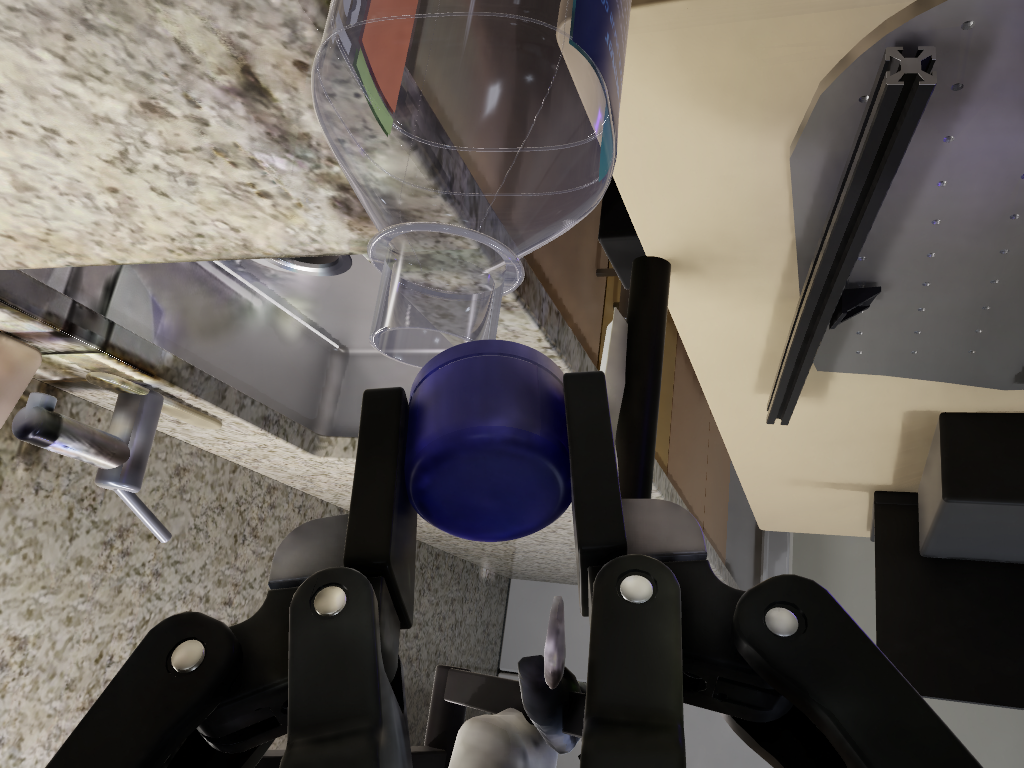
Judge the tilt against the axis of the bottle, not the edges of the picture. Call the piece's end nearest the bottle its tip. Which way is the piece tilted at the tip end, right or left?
Left

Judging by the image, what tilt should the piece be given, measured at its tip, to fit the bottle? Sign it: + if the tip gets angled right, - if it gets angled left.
4°

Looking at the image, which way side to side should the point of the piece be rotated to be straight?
Right

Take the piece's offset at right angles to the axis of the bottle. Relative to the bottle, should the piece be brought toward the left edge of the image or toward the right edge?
It should be brought toward the left edge.

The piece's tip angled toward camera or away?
away

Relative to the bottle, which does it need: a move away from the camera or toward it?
away

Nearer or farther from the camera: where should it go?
farther
